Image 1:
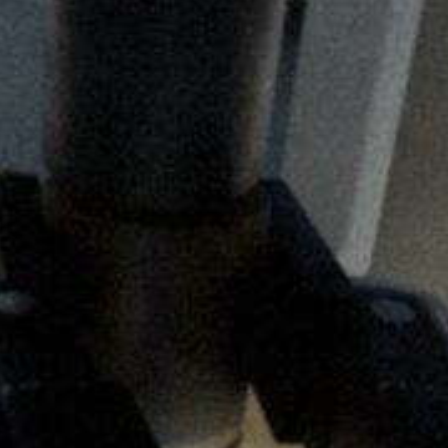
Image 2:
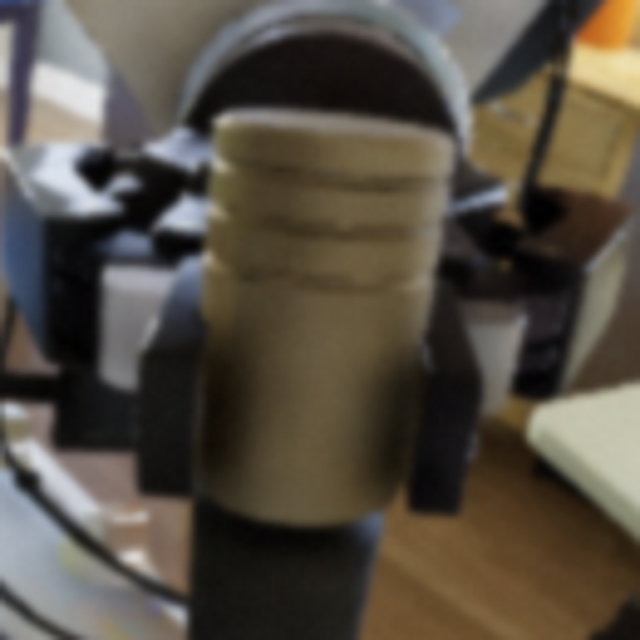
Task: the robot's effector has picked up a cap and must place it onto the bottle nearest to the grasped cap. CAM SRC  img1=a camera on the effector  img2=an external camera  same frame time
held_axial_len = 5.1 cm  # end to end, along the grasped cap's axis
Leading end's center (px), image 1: (155, 189)
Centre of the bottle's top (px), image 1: (150, 156)
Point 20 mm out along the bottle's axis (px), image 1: (139, 283)
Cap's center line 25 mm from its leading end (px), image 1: (138, 359)
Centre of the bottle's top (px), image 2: (289, 504)
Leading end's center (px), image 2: (298, 477)
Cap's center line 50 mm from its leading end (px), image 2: (336, 130)
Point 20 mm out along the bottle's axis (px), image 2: (306, 390)
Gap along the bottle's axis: 4.7 mm
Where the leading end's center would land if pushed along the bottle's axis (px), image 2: (295, 502)
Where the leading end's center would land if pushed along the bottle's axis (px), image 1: (158, 158)
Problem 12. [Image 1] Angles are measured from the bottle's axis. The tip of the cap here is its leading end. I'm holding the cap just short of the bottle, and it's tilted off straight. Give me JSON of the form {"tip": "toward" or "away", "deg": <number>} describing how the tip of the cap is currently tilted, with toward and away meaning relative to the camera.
{"tip": "away", "deg": 12}
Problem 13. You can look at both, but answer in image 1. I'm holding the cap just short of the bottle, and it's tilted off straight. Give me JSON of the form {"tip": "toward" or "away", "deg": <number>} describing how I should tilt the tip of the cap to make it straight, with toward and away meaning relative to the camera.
{"tip": "toward", "deg": 12}
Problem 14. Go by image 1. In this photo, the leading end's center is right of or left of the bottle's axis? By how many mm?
Right, 1.0 mm
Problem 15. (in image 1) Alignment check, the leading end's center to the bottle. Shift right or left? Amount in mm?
Left, 1.0 mm
